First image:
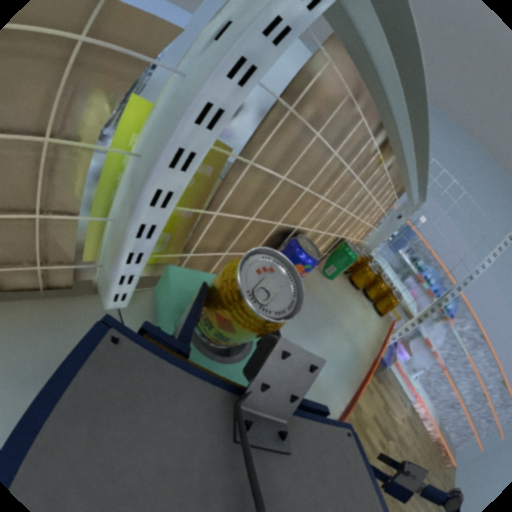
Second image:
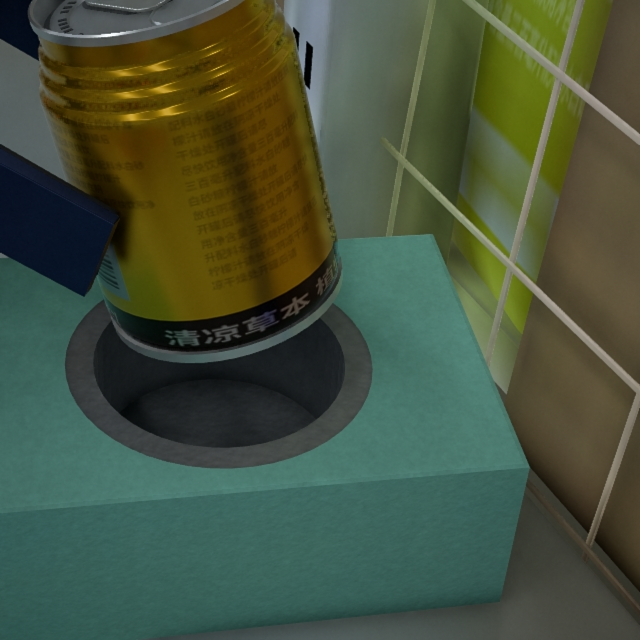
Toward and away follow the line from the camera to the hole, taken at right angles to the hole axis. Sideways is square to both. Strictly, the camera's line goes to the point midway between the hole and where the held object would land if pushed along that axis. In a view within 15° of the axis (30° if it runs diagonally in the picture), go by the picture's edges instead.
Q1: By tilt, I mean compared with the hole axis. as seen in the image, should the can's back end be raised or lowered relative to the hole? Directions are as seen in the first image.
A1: it should be raised.

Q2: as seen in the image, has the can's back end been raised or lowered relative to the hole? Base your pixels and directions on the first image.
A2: it's been lowered.

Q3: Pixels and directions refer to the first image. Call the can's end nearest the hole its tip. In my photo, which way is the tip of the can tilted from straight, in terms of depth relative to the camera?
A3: Away from the camera

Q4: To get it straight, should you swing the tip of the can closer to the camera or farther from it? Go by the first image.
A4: closer

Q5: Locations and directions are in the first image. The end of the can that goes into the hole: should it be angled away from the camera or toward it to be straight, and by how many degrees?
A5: Toward the camera, 14.3°

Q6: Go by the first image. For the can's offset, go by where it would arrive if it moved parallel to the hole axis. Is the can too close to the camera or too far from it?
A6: Too close

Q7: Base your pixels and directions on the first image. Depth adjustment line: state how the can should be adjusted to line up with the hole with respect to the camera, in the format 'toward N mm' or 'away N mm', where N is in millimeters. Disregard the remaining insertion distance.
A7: away 5.2 mm

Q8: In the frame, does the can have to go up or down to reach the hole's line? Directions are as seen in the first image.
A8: It has to go down in the frame.

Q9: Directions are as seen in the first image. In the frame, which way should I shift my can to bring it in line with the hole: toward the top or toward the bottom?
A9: bottom
